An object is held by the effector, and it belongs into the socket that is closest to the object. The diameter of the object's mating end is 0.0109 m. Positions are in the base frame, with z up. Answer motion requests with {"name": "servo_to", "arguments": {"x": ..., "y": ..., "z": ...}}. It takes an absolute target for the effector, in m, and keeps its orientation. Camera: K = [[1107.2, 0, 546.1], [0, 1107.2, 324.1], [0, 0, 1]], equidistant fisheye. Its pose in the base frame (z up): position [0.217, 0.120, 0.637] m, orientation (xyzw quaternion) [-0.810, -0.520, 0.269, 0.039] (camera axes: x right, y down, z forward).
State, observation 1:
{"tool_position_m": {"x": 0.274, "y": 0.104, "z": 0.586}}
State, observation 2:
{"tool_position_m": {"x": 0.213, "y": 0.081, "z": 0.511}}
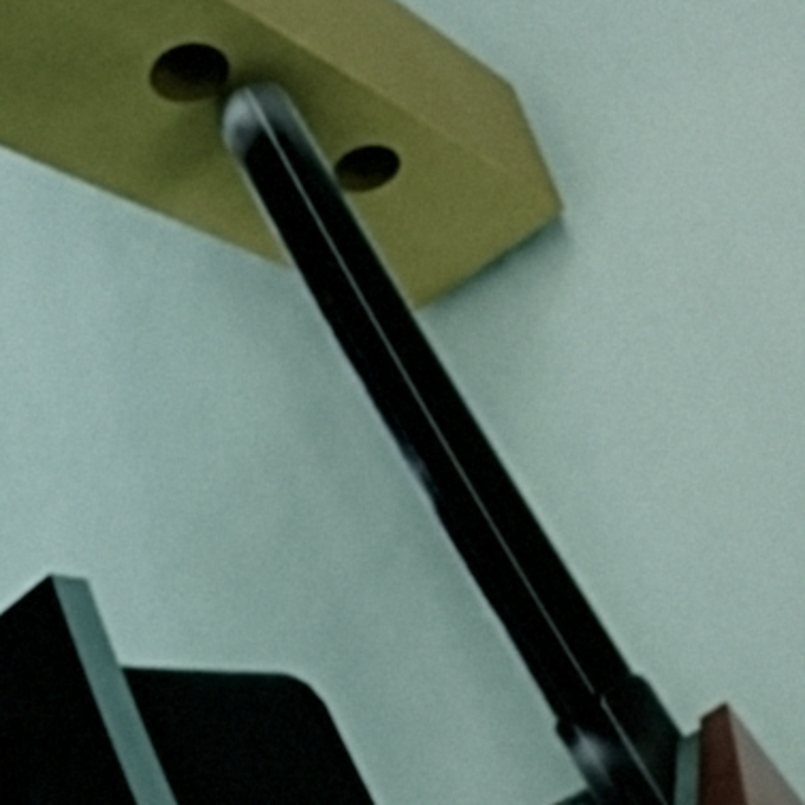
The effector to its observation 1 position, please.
{"name": "servo_to", "arguments": {"x": 0.274, "y": 0.104, "z": 0.586}}
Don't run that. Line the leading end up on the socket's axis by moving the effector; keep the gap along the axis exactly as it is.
{"name": "servo_to", "arguments": {"x": 0.213, "y": 0.077, "z": 0.519}}
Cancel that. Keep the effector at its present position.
{"name": "servo_to", "arguments": {"x": 0.213, "y": 0.081, "z": 0.511}}
